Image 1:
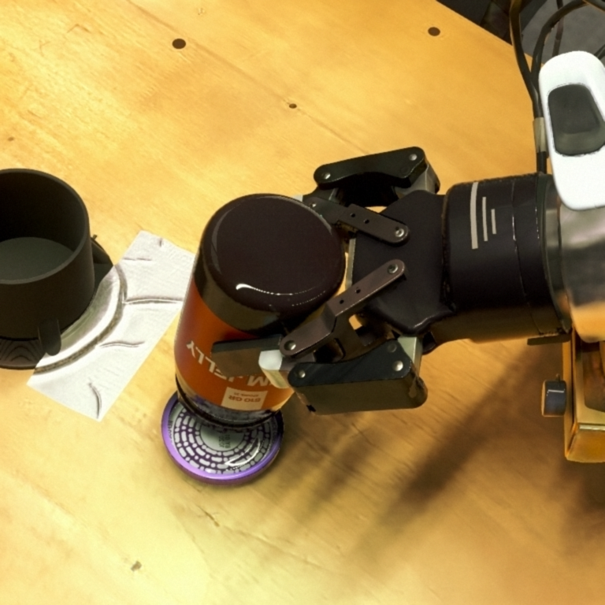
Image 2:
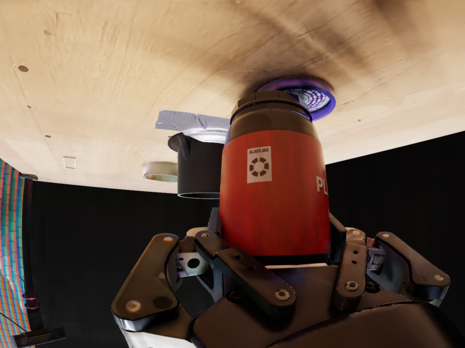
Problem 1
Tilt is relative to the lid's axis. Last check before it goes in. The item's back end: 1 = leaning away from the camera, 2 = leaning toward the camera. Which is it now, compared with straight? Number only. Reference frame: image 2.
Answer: 2
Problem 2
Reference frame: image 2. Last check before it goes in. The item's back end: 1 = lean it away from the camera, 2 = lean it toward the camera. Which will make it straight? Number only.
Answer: 1
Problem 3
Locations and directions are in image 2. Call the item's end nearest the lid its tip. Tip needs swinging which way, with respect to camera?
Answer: Toward the camera.
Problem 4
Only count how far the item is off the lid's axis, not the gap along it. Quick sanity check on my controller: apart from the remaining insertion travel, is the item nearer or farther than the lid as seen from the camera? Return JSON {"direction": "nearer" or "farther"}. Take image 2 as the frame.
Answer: {"direction": "nearer"}
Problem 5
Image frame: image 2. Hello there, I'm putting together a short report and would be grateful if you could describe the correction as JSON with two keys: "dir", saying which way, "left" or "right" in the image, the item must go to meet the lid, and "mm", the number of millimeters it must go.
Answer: {"dir": "right", "mm": 19.7}
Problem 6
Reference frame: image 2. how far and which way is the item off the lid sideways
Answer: 19.7 mm left
